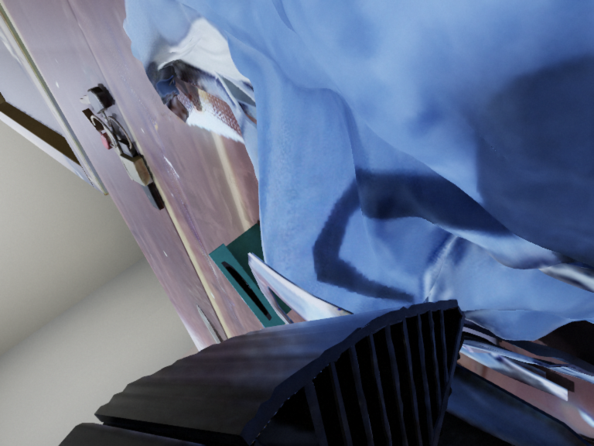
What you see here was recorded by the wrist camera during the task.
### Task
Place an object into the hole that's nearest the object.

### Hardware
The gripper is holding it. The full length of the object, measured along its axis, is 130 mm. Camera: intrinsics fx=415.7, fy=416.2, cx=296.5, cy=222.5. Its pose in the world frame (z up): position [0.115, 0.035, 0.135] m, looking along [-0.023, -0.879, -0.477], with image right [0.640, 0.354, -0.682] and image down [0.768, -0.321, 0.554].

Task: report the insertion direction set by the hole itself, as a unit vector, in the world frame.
[0.00, -0.96, -0.29]
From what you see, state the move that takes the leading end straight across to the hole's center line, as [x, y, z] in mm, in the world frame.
[-3.7, -0.6, 2.1]
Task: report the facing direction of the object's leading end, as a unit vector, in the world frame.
[-0.30, -0.94, -0.17]
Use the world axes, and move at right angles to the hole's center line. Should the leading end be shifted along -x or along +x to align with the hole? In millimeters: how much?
-x, 3.7 mm
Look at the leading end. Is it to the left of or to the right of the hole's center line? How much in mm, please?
Right, 4.0 mm
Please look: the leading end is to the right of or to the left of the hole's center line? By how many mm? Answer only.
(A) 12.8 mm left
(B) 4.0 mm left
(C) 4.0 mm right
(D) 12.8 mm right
C
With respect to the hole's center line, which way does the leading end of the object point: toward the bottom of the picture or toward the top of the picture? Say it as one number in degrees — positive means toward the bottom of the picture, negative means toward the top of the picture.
-9
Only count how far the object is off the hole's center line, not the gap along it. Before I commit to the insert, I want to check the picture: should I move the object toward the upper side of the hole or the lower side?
Move it toward the upper side in the picture.
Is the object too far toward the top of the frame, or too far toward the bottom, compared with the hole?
Too far toward the bottom
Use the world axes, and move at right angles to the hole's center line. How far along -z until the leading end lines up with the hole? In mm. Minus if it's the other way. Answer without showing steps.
-2.1
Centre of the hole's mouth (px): (248, 289)
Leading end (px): (265, 295)
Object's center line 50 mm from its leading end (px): (324, 326)
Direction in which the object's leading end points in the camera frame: [-0.41, -0.02, 0.91]
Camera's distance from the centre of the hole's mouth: 28.4 cm
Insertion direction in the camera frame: [-0.14, 0.15, 0.98]
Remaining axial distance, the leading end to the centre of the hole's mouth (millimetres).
Hard to tell from nearly end-on: probably 97 to 126 mm. A look from the side would settle it.
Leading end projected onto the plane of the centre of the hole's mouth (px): (254, 291)
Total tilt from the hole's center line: 19°
